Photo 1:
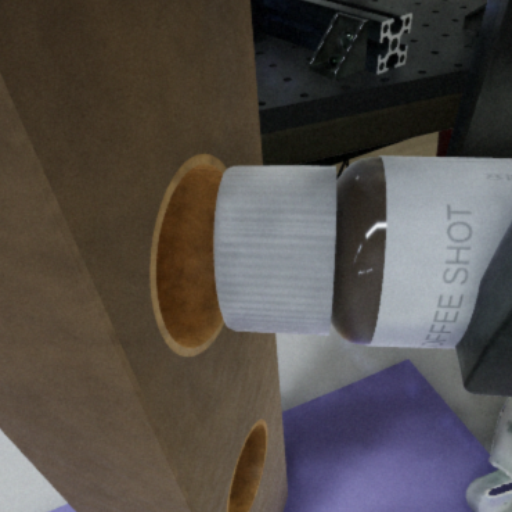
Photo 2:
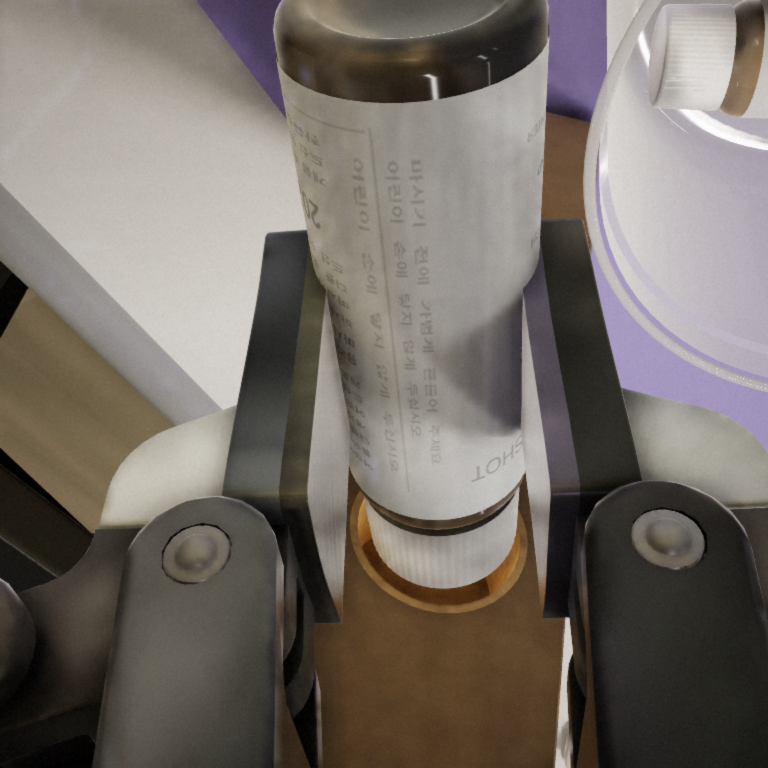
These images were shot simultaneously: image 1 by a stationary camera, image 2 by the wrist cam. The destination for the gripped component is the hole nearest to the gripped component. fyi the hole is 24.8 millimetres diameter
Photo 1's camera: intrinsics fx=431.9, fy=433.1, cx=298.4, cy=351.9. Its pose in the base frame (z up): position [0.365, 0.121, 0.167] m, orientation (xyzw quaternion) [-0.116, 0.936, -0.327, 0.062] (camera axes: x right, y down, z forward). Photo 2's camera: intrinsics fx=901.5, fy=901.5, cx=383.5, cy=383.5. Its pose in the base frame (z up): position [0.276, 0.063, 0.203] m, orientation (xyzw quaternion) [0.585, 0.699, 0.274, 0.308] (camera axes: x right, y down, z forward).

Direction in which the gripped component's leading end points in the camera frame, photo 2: [0.09, 0.70, 0.71]
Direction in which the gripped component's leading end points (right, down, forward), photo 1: [-1.00, -0.03, 0.03]
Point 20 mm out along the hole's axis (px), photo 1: [346, 283]
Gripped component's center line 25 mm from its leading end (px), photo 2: [435, 412]
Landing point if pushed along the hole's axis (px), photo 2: [438, 542]
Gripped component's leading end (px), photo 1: [229, 251]
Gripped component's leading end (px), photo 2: [443, 528]
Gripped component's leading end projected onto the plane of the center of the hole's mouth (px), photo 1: [201, 247]
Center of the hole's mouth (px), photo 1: [205, 260]
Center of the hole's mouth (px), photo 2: [439, 529]
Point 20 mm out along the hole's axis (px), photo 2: [467, 451]
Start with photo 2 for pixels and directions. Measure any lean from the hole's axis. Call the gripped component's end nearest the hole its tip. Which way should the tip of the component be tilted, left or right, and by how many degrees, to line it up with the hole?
Left, 13 degrees
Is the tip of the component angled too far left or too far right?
Too far right
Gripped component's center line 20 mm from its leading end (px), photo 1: [380, 255]
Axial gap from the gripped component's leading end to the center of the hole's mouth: 4 mm
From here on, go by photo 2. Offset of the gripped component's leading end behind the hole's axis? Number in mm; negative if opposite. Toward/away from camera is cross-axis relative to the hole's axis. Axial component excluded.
-2
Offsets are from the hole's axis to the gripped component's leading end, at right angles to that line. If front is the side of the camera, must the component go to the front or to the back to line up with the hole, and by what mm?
To the back, 2 mm.
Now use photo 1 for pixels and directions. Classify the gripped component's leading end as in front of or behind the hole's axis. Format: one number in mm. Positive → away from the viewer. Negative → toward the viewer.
-2
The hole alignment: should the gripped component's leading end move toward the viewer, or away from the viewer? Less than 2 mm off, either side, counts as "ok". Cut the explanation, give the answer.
ok
